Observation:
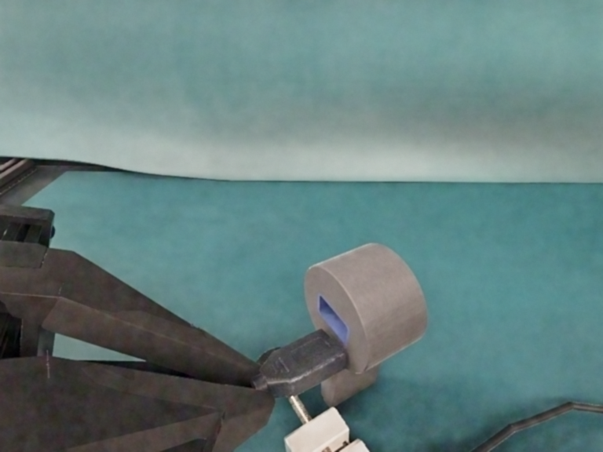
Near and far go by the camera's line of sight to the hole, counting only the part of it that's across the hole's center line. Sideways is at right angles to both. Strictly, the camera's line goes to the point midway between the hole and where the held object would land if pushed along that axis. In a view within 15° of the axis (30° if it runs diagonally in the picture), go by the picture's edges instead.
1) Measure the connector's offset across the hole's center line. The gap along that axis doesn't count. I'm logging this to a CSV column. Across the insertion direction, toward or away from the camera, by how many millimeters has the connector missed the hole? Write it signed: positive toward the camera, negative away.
-5.9
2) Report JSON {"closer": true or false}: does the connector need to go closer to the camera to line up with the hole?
{"closer": true}
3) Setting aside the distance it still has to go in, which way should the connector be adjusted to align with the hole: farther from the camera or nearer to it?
Nearer
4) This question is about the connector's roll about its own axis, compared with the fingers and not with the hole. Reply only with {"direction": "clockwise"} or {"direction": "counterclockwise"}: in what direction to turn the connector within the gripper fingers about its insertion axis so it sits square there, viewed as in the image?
{"direction": "clockwise"}
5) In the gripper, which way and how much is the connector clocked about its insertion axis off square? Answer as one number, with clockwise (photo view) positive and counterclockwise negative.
-7°
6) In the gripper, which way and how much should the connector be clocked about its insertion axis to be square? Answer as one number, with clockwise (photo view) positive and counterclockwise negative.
7°
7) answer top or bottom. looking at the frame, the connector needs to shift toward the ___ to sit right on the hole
top
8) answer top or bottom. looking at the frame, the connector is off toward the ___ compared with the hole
bottom
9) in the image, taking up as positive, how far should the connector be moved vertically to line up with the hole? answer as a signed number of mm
+9.9 mm
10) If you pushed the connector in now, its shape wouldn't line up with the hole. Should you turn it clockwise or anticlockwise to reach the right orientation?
Turn it clockwise.
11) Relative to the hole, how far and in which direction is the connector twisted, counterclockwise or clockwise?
It's twisted 13° counterclockwise.
